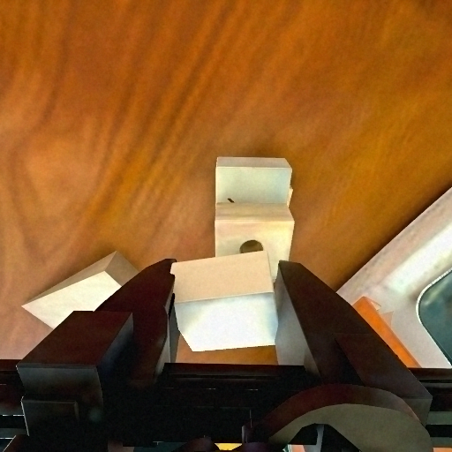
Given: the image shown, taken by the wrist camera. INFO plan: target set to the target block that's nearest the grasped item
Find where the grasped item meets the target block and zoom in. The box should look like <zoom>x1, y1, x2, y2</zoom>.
<zoom>110, 140, 310, 340</zoom>
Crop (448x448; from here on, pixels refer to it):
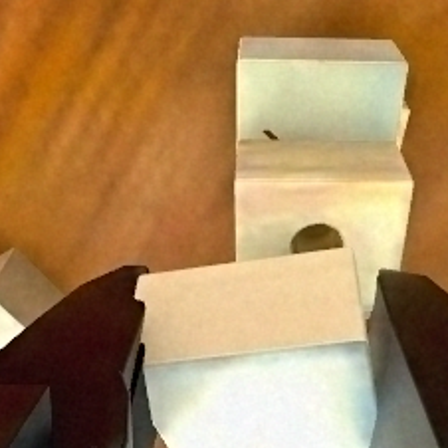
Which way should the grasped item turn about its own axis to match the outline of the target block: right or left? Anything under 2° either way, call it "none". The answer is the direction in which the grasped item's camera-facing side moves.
right
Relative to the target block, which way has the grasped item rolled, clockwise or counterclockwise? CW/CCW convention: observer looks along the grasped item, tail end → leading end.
counterclockwise
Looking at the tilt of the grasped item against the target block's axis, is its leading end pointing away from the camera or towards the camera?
towards
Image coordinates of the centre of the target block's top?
(319, 250)
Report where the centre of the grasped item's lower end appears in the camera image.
(263, 323)
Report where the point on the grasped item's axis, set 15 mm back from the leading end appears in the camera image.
(263, 415)
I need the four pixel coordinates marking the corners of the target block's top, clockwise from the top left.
(233, 178), (415, 180), (394, 312), (235, 310)
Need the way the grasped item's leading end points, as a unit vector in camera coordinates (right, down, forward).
[0.01, -0.65, 0.76]
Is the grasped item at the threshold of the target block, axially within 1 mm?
no
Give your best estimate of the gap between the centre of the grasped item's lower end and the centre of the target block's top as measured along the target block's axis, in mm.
18.2 mm
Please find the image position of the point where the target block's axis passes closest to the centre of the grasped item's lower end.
(329, 320)
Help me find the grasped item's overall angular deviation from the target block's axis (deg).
10°
